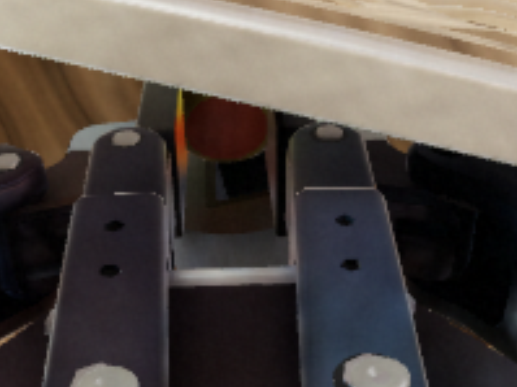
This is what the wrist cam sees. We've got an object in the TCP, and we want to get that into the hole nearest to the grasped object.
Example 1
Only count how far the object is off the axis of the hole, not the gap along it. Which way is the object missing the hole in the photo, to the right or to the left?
It's missing it to the left.
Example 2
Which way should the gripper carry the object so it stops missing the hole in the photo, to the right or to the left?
It should carry it to the right.
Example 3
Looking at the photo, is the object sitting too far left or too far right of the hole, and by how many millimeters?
Too far left, 5.5 mm
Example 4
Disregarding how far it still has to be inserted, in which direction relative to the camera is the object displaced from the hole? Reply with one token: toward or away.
away
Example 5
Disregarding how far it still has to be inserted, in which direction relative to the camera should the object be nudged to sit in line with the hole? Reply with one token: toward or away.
toward
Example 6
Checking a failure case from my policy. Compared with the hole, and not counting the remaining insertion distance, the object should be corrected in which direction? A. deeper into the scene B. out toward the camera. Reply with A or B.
B
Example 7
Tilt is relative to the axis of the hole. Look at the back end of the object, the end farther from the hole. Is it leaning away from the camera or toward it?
Toward it
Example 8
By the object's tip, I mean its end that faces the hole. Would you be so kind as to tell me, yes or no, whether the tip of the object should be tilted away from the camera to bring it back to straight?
No
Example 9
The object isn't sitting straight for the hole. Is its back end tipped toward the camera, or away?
Toward
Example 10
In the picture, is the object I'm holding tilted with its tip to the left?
Yes
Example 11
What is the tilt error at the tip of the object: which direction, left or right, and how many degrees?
Left, 11°
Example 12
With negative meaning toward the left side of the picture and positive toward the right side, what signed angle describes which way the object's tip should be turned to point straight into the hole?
+11°
